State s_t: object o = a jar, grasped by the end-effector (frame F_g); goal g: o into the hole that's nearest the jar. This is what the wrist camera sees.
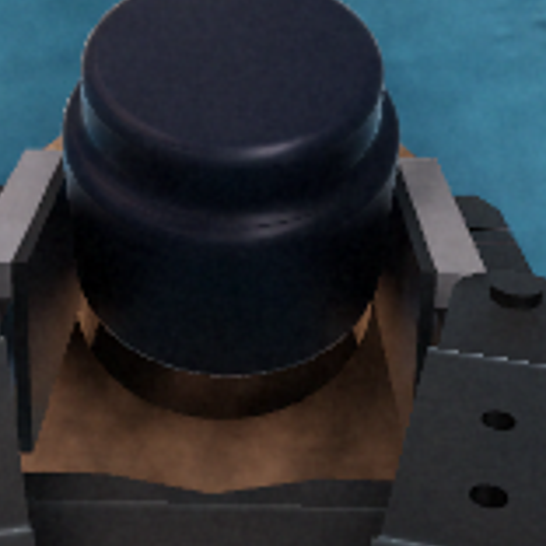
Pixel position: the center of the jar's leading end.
[228, 257]
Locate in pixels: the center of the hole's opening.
[224, 282]
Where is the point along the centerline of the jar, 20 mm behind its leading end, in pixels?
[230, 146]
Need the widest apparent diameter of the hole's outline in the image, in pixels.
296
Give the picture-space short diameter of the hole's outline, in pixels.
252
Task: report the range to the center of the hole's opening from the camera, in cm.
16.9 cm
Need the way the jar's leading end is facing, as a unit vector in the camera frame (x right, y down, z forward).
[-0.02, 0.79, 0.62]
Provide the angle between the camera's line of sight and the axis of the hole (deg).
33
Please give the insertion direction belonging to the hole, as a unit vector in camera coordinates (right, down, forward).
[0.00, 0.70, 0.72]
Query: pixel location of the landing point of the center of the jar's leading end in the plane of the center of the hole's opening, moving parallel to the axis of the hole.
[228, 296]
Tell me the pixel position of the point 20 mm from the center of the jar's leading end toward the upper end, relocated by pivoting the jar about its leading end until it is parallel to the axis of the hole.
[227, 162]
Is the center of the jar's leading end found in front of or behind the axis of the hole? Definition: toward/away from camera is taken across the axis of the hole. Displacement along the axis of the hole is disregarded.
in front
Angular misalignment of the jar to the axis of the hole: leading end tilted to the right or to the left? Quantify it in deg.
1 deg left
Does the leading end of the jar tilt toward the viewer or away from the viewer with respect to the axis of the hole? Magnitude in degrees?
8 deg toward
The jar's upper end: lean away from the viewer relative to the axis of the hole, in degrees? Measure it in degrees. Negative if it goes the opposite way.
8
